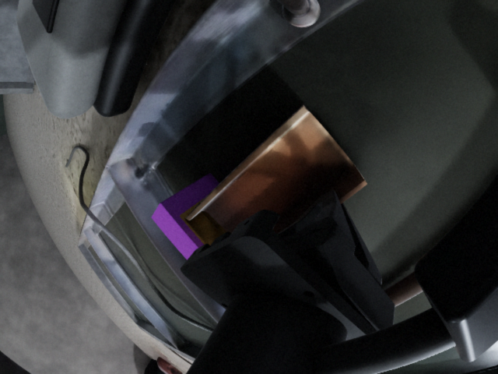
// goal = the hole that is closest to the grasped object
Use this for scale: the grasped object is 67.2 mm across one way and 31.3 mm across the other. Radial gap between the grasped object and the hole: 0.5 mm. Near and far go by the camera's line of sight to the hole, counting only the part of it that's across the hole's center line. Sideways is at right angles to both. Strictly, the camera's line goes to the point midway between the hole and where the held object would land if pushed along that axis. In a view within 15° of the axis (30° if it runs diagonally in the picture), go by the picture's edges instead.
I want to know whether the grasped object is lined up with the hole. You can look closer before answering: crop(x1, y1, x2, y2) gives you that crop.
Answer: crop(110, 70, 400, 360)
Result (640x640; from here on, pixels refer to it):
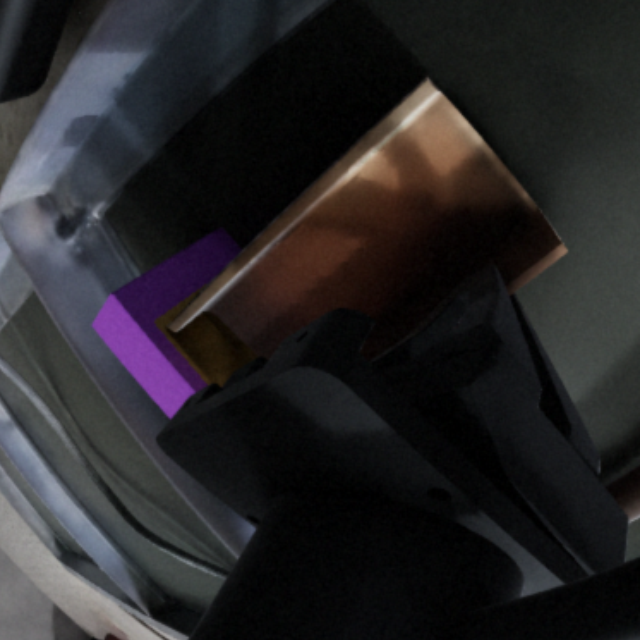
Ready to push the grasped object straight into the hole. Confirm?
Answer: Not yet. Swing the grasped object's rear end 12° closer to the camera, pivoting on its leading end. Twist it 8° clockwise, as seen from its rear end. Move the grasped object 0.0052 m farther from the camera. Then push it straight in.
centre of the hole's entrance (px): [239, 368]
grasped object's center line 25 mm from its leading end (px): [283, 333]
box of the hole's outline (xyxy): [163, 293, 308, 449]
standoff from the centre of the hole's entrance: 0.0101 m
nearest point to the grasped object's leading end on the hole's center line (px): [251, 359]
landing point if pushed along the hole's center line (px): [231, 373]
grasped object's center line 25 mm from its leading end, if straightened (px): [276, 339]
